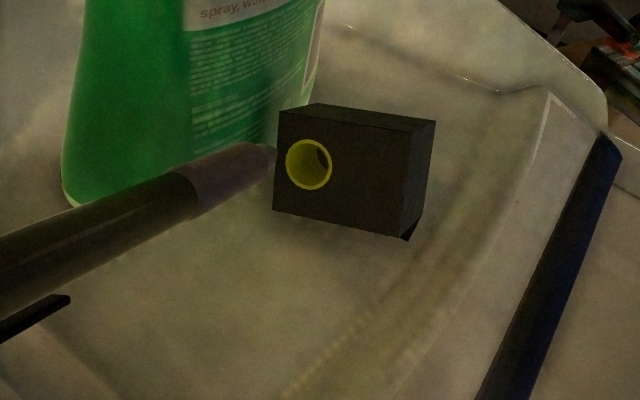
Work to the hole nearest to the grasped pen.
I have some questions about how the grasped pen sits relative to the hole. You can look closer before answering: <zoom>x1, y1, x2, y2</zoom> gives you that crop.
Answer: <zoom>170, 10, 390, 230</zoom>
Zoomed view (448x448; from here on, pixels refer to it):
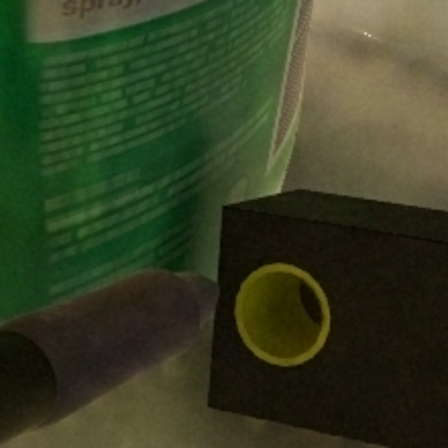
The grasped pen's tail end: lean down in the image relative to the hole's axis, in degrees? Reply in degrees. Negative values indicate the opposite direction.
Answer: 3
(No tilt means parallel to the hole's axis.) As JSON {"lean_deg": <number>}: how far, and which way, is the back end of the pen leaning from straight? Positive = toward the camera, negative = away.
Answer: {"lean_deg": 3}
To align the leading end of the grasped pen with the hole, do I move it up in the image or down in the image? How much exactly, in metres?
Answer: 0.007 m down
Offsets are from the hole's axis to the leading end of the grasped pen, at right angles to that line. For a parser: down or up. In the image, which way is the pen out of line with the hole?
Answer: up
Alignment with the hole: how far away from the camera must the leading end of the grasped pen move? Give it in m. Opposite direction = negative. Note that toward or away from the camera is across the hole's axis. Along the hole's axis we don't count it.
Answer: -0.001
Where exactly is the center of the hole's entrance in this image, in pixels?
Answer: (281, 315)
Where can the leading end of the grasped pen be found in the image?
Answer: (210, 289)
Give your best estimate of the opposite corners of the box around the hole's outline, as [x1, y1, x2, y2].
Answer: [241, 270, 323, 358]
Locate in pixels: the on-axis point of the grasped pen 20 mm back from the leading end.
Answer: (141, 321)
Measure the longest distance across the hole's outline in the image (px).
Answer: 89
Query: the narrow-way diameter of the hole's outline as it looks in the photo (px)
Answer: 79
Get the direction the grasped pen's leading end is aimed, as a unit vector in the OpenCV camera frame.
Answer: [0.33, -0.25, 0.91]
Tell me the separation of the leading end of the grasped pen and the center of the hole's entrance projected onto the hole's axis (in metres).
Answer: 0.014
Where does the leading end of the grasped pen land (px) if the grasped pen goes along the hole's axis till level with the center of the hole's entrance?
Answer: (257, 273)
